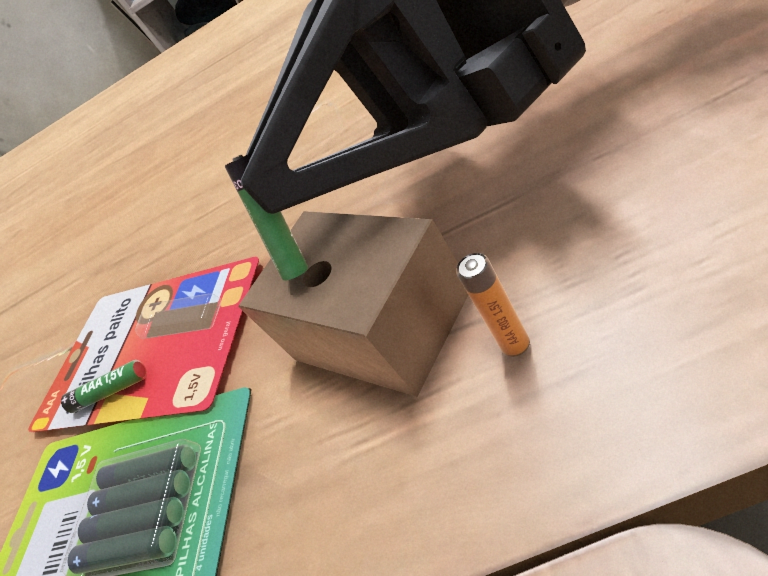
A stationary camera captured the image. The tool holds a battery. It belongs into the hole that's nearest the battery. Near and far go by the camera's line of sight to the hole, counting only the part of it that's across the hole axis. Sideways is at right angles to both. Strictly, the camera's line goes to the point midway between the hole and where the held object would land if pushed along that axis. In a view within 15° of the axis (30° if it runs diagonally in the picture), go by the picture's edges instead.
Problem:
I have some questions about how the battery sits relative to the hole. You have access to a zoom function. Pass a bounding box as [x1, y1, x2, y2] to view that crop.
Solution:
[220, 170, 380, 330]
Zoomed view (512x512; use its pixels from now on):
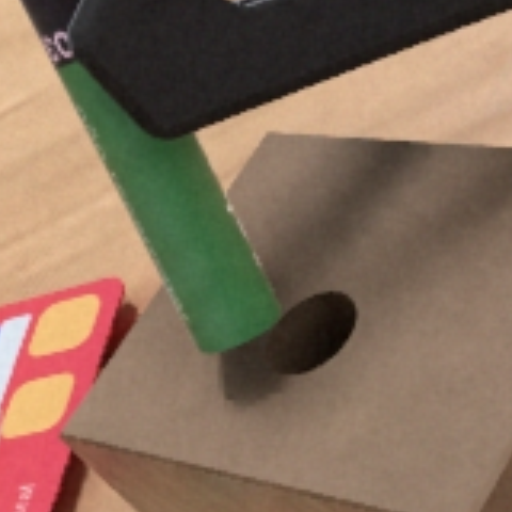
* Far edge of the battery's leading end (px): (231, 327)
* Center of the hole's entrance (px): (310, 333)
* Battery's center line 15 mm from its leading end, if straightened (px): (164, 246)
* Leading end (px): (242, 333)
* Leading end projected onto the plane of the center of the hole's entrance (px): (264, 359)
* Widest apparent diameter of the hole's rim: 106 px
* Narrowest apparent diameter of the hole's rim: 64 px
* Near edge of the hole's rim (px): (332, 357)
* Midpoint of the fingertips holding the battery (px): (98, 95)
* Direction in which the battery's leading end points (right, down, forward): [0.39, 0.87, 0.31]
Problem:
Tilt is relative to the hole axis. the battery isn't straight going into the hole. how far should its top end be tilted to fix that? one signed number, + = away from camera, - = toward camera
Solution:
-22°
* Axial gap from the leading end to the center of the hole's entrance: 0.0047 m
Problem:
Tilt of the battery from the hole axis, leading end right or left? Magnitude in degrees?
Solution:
14° left
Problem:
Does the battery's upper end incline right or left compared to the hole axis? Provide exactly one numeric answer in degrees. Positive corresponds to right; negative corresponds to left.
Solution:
14
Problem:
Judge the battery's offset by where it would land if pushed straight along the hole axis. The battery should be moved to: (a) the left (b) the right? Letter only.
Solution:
b
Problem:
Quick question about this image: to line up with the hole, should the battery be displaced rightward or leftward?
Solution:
It should be displaced rightward.
